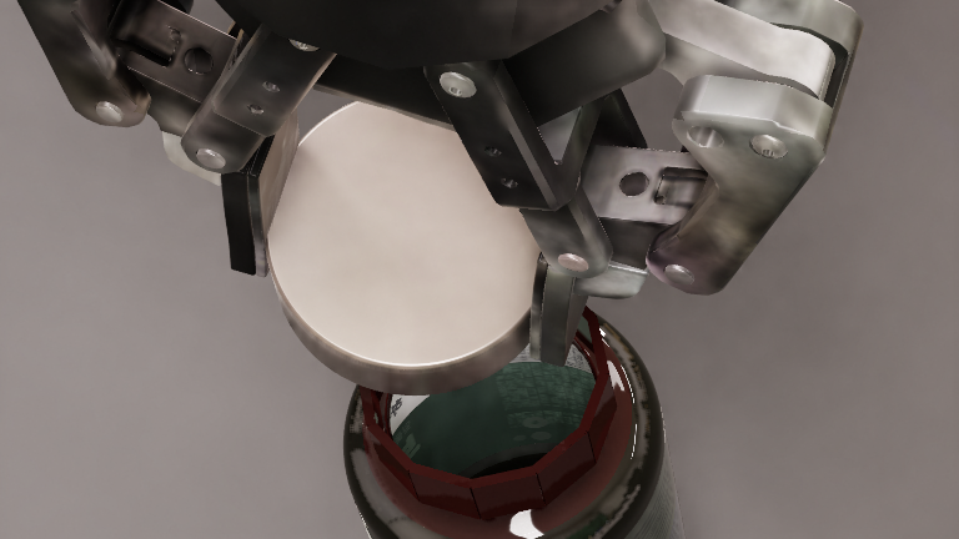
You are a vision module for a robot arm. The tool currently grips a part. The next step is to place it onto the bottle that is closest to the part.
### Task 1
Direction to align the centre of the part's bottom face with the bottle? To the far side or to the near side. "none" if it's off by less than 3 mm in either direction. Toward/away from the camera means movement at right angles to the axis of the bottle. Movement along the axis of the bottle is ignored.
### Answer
near side
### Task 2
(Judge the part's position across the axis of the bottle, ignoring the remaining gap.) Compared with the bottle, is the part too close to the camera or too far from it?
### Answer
Too far
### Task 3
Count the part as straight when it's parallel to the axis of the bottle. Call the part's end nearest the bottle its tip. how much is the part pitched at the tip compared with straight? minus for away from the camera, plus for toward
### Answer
-11°
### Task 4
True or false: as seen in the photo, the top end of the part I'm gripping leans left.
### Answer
False
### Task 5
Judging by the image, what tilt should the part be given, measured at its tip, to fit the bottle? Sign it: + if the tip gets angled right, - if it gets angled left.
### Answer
4°
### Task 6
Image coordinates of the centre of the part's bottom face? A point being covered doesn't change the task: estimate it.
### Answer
(417, 258)
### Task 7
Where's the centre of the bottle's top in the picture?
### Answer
(482, 371)
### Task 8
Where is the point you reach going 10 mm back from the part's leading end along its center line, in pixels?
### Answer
(414, 240)
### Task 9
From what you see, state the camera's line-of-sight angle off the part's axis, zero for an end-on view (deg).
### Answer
19
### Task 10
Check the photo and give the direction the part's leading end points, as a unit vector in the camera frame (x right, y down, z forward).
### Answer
[0.02, 0.32, 0.95]
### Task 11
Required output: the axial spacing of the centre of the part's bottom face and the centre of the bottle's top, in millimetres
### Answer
12.3
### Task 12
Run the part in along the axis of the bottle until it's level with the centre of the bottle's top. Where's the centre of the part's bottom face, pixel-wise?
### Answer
(427, 288)
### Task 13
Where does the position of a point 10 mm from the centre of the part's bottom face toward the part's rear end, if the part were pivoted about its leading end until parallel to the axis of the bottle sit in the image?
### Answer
(408, 232)
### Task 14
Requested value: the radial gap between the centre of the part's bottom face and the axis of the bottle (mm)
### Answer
21.4
